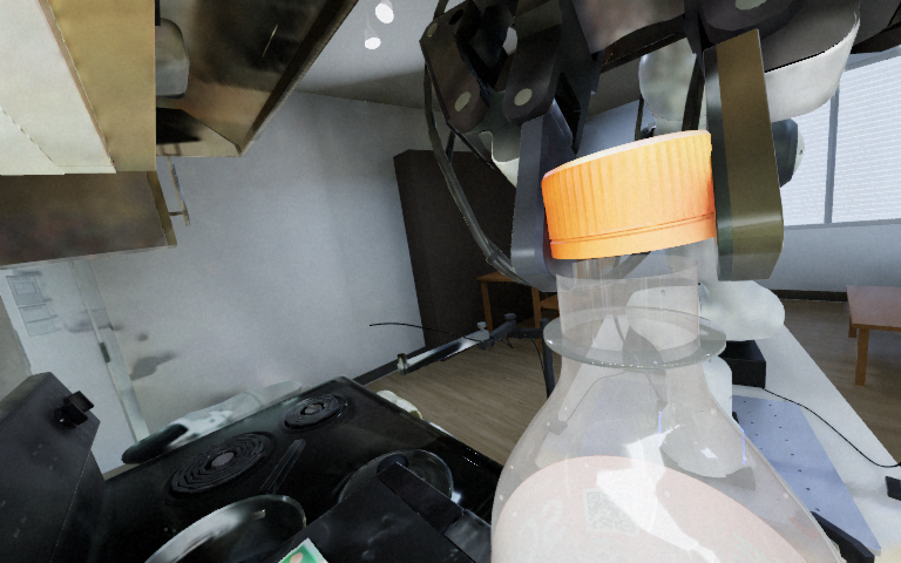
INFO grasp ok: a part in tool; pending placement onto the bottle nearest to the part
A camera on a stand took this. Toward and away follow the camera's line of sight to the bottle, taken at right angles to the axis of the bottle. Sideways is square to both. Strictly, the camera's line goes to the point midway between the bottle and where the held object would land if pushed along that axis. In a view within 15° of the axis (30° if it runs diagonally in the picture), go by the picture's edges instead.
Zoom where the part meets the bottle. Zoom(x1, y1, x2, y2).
zoom(460, 100, 840, 480)
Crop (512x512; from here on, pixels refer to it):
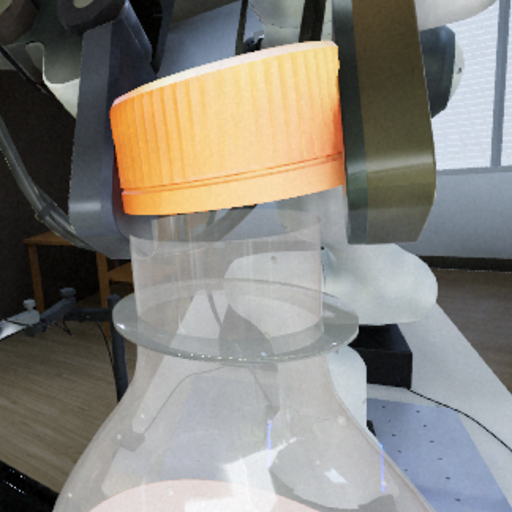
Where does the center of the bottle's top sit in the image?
(221, 305)
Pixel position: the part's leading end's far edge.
(225, 183)
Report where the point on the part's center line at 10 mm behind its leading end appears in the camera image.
(218, 125)
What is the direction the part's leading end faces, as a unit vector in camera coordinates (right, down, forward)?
[0.20, 0.97, 0.14]
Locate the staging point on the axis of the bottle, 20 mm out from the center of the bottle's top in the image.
(213, 177)
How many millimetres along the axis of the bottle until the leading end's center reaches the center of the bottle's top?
17.5 mm
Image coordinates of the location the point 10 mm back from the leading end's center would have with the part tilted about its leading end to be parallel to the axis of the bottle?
(223, 123)
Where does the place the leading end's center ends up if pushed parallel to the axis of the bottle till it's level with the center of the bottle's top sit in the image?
(233, 306)
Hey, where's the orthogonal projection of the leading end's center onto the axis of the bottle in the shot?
(214, 194)
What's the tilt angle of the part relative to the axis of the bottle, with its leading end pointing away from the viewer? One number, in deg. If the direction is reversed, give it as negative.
0
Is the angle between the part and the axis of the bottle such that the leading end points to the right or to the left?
right
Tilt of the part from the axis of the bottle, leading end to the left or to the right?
right
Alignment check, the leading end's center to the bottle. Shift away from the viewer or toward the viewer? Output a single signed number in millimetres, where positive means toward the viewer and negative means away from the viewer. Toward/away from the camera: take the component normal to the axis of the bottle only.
0.0
